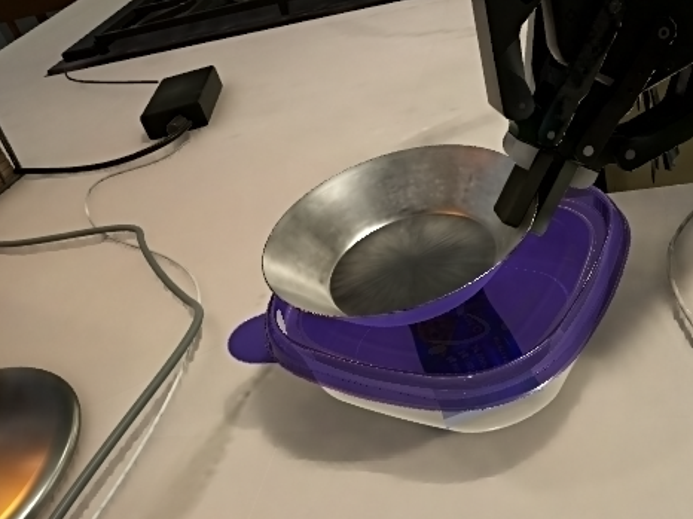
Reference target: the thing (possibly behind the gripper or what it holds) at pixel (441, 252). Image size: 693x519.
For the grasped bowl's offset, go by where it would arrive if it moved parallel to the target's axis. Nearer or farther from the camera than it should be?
nearer
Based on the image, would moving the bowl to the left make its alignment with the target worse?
Yes
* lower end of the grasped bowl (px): [411, 265]
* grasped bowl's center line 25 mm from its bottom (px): [398, 225]
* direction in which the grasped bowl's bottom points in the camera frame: [0.26, 0.78, 0.56]
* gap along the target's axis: 2.8 mm
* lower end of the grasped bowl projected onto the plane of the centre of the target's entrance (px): [413, 270]
